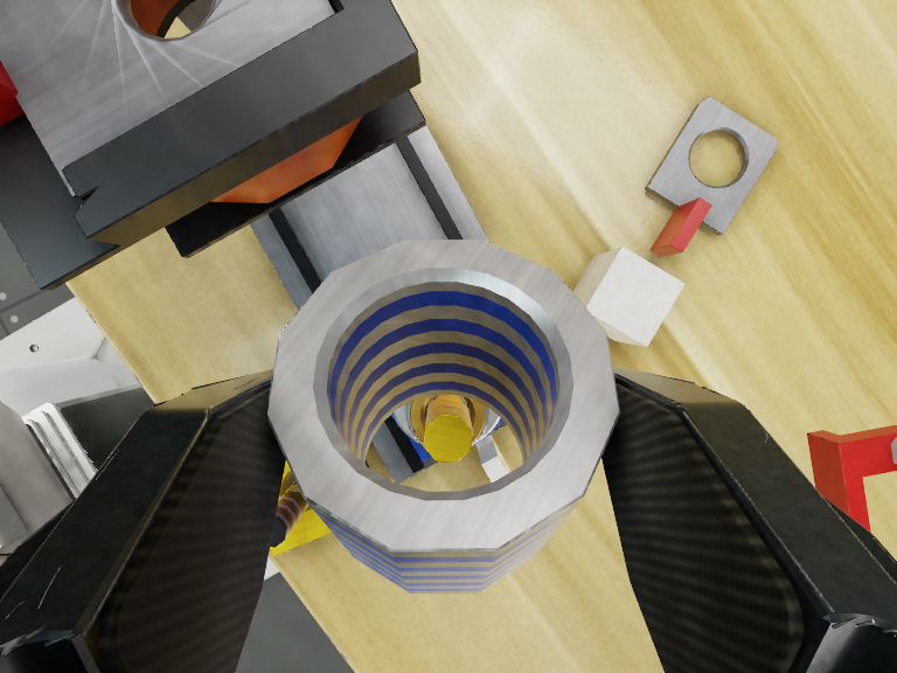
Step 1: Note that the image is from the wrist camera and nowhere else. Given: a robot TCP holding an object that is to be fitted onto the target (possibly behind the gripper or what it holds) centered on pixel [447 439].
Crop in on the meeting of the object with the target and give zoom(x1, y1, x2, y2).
zoom(190, 223, 640, 673)
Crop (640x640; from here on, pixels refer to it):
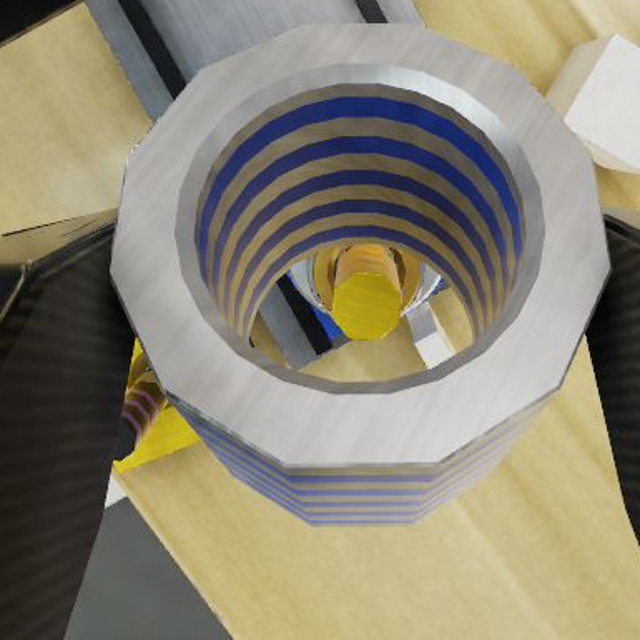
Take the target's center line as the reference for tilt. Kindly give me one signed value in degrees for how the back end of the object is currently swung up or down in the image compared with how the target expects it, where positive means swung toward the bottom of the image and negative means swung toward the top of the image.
-33°
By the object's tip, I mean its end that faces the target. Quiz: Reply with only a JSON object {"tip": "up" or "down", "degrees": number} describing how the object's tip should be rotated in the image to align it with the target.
{"tip": "up", "degrees": 33}
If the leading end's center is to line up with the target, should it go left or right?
right
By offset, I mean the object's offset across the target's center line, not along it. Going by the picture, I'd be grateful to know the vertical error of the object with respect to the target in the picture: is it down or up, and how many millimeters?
Down, 1.9 mm
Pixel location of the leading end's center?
[361, 350]
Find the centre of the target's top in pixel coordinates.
[366, 307]
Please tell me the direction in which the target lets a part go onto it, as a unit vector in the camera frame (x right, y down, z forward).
[0.00, -0.05, 1.00]
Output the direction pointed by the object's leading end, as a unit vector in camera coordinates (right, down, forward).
[-0.01, 0.51, 0.86]
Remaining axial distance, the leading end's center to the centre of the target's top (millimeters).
Can't tell exactly from nearly end-on: about 12 to 26 mm. A side view would settle it.
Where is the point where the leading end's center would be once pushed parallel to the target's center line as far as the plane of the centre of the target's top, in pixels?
[361, 318]
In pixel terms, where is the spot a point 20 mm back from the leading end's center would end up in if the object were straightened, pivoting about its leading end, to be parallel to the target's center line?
[360, 399]
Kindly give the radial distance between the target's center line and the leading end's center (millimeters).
2.0
